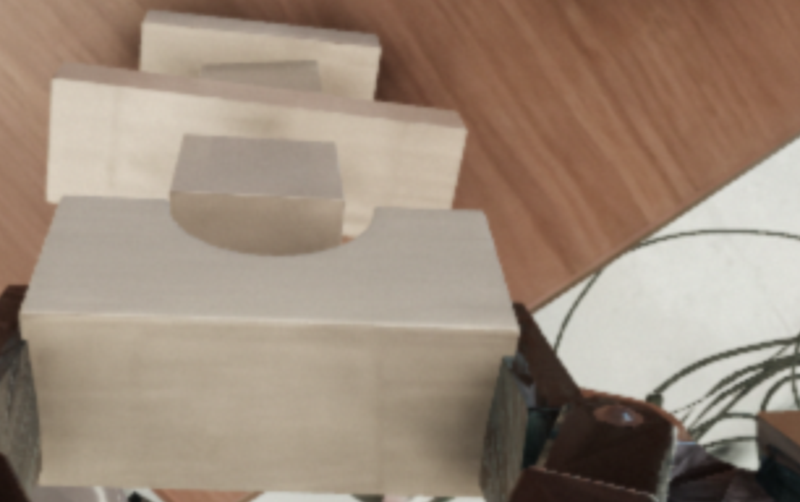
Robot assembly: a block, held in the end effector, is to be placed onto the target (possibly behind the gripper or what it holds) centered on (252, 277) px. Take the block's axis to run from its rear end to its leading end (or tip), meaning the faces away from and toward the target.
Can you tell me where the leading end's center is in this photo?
[270, 283]
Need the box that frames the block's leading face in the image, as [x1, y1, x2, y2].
[59, 192, 485, 365]
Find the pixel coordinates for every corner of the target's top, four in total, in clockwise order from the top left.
[166, 189], [346, 198], [333, 359], [164, 351]
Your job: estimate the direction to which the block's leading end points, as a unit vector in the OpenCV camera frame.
[0.00, -0.53, 0.85]
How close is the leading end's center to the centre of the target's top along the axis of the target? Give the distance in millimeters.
18.3 mm
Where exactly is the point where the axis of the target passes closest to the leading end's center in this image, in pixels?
[250, 329]
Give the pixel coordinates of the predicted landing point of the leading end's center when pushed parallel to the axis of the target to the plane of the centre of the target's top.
[270, 234]
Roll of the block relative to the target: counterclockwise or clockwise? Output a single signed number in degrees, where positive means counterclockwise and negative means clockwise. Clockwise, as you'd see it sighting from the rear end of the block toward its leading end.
1
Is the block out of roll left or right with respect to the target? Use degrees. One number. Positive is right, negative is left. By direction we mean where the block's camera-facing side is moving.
-1
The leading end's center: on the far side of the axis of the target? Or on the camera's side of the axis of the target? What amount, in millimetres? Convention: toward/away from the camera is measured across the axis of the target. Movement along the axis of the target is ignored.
Camera's side, 8.0 mm
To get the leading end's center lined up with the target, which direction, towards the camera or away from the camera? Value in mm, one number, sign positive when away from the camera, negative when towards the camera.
8.0
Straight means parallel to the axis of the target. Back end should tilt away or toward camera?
toward
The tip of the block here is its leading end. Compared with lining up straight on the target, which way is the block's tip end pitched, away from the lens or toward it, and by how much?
Toward the lens, 9°
